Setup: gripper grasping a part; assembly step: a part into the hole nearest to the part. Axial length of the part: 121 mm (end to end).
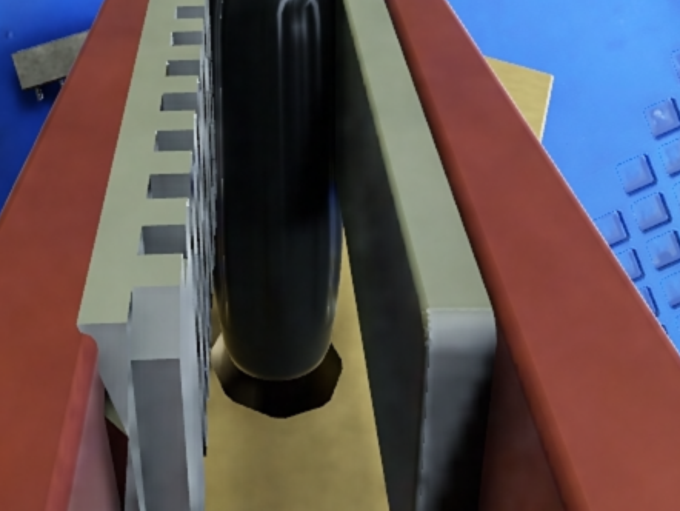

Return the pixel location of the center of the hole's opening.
(276, 360)
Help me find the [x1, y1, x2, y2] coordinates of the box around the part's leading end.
[226, 319, 328, 391]
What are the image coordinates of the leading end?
(277, 353)
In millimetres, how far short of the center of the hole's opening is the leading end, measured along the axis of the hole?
3.6 mm
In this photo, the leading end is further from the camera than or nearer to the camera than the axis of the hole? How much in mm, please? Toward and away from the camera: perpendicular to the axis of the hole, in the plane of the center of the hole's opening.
Nearer, 2.5 mm
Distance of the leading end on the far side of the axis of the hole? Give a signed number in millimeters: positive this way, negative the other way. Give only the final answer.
-2.5
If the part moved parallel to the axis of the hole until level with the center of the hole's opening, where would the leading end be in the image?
(273, 380)
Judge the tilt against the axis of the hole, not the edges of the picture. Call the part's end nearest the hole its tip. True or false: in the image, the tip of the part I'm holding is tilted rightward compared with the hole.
True
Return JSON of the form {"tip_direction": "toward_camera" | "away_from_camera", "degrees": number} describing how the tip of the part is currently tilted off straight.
{"tip_direction": "toward_camera", "degrees": 6}
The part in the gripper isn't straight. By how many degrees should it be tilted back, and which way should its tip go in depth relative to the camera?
6°, tip away from the camera
